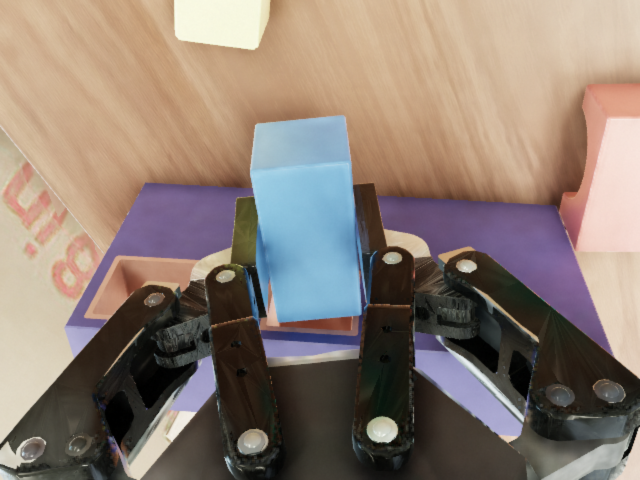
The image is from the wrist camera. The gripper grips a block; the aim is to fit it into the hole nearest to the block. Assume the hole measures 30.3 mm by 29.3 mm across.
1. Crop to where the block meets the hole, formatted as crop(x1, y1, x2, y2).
crop(150, 80, 450, 380)
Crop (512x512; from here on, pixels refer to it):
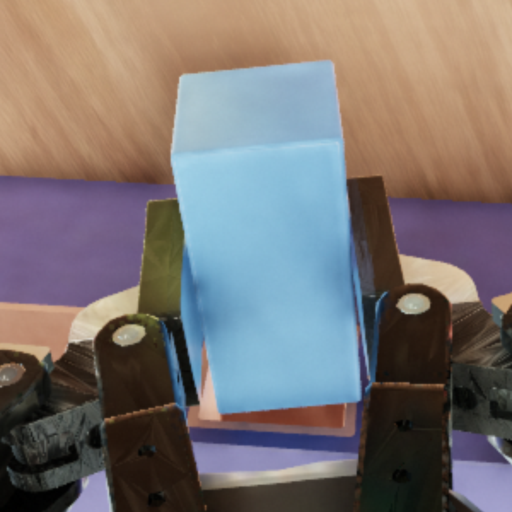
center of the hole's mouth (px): (277, 372)
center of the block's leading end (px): (287, 359)
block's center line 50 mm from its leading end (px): (261, 154)
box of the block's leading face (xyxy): [217, 308, 362, 416]
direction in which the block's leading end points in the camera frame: [0.09, 0.79, 0.61]
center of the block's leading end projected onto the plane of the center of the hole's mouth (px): (287, 372)
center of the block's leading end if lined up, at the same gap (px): (277, 360)

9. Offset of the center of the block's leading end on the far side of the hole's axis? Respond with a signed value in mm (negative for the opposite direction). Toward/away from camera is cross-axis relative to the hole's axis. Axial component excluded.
0.1

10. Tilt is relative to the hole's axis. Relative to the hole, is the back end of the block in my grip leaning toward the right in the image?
No

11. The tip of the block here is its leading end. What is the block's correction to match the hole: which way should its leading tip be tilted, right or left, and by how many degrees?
Left, 6 degrees

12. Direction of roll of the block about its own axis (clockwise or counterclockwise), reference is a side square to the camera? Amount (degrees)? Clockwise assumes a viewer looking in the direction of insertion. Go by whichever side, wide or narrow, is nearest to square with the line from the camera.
clockwise, 3 degrees

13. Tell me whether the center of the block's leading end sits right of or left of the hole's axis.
right

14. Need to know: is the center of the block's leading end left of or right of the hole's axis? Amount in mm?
right, 2.2 mm

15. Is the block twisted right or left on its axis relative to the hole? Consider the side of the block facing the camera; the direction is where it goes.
right

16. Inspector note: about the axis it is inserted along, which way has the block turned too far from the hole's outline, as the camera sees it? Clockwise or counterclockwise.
counterclockwise

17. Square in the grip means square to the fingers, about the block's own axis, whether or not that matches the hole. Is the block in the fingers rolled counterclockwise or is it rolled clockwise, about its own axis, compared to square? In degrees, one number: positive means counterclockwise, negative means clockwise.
-1
